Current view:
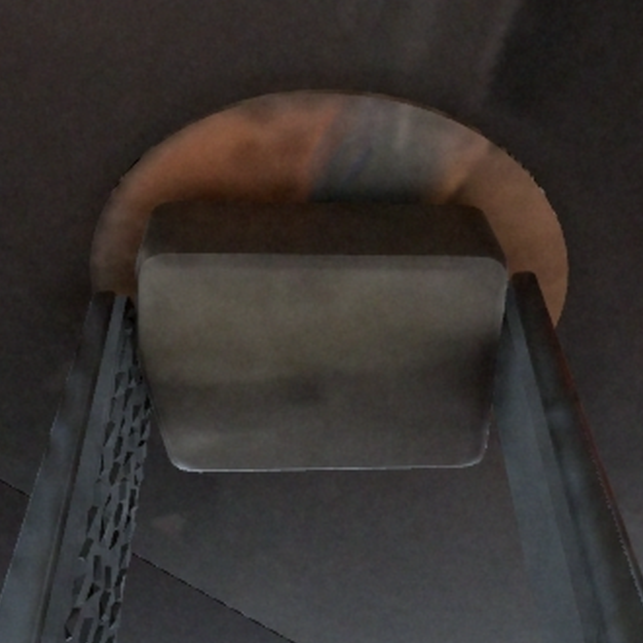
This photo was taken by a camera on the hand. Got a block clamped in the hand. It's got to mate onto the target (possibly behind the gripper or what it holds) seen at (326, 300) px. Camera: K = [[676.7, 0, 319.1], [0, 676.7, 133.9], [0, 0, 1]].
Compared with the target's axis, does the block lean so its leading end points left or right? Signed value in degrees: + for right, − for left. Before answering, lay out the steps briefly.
Leading end at (318, 319)
10 mm back along its center line: (318, 364)
If it were straight, that would be at (316, 363)
The difference has a component of 1.7 px right
At about 5.67 px/mm, that's 1.7 / 5.67 = 0.3 mm
Its tail end leans asin(0.3 / 10) = 2° that way, so its leading end points left
=> -2

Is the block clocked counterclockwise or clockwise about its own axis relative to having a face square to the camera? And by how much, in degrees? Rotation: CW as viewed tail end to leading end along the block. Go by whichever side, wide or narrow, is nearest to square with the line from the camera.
counterclockwise, 1°

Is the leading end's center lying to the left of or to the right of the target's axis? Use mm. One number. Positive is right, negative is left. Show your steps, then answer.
Leading end at (318, 319), target at (326, 300)
Gap along the axis ≈ 4.5 mm
Pushed straight on, it lands at (318, 302)
Its miss has a component of 8.2 px left
Scale that way ≈ 5.14 px/mm
Offset = 8.2 / 5.14 = 1.6 mm
=> -1.6
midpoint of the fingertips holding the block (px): (316, 321)
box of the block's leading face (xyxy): [123, 195, 506, 416]
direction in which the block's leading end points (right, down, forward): [-0.01, -0.55, 0.83]
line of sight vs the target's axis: 46°
